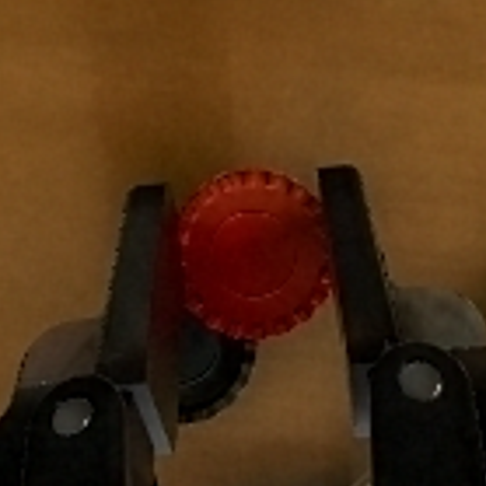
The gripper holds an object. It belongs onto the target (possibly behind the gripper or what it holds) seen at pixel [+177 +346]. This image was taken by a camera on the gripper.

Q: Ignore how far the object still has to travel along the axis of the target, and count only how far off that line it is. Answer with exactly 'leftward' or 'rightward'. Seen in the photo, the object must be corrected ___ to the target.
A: leftward

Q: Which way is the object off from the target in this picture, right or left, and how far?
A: Right, 10.7 mm

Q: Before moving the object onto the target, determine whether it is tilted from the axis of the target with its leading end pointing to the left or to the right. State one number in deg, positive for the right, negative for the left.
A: +1

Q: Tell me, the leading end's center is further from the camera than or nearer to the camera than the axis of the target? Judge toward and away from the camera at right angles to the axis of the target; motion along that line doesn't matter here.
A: nearer

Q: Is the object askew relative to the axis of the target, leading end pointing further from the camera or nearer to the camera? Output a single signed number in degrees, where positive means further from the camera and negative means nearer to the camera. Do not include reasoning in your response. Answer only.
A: -1
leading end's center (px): [254, 248]
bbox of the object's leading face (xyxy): [173, 166, 336, 330]
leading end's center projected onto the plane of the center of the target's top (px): [254, 244]
